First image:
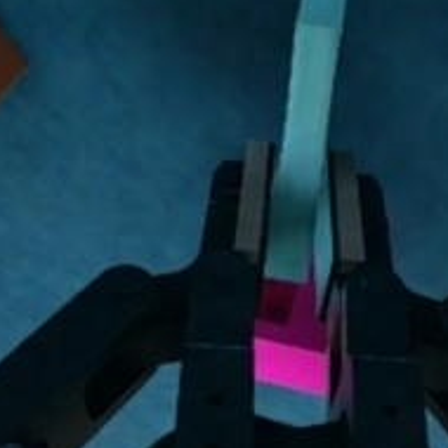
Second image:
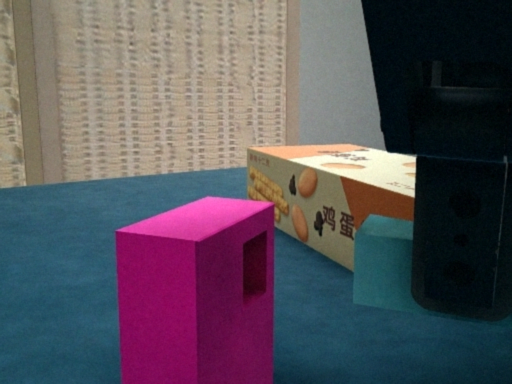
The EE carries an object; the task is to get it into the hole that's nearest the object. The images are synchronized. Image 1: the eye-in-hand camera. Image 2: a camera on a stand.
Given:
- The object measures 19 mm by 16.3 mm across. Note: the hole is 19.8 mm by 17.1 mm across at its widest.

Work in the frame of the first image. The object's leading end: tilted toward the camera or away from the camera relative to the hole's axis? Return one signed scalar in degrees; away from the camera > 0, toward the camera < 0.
-1
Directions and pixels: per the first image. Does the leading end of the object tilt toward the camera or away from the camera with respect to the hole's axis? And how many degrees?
toward, 1 degree
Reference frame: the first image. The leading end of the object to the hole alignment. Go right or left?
left
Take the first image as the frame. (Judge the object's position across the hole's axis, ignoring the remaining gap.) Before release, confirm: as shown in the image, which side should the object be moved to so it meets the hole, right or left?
Left
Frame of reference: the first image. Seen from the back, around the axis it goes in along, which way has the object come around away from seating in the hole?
Counterclockwise
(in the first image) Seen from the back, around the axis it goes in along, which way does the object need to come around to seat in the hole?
Clockwise
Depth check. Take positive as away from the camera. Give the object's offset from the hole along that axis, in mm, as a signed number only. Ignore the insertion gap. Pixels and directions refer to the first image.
-9.3
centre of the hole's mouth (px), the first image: (267, 295)
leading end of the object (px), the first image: (280, 252)
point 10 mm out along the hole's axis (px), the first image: (269, 275)
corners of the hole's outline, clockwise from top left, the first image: (248, 265), (300, 277), (286, 326), (232, 313)
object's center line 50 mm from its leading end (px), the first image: (300, 104)
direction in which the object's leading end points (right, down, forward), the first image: [-0.14, 0.76, 0.63]
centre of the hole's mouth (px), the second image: (255, 269)
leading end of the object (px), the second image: (361, 257)
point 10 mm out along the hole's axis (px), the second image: (287, 273)
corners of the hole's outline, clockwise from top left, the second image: (242, 243), (266, 229), (266, 291), (243, 311)
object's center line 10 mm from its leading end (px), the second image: (400, 262)
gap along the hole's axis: 32.4 mm
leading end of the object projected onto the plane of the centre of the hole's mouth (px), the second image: (249, 243)
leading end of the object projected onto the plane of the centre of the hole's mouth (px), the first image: (272, 319)
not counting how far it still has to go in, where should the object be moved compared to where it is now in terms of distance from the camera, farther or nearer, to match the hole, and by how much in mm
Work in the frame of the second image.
farther, 6.5 mm
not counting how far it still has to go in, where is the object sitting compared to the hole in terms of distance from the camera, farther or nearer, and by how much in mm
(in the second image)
nearer, 6.5 mm
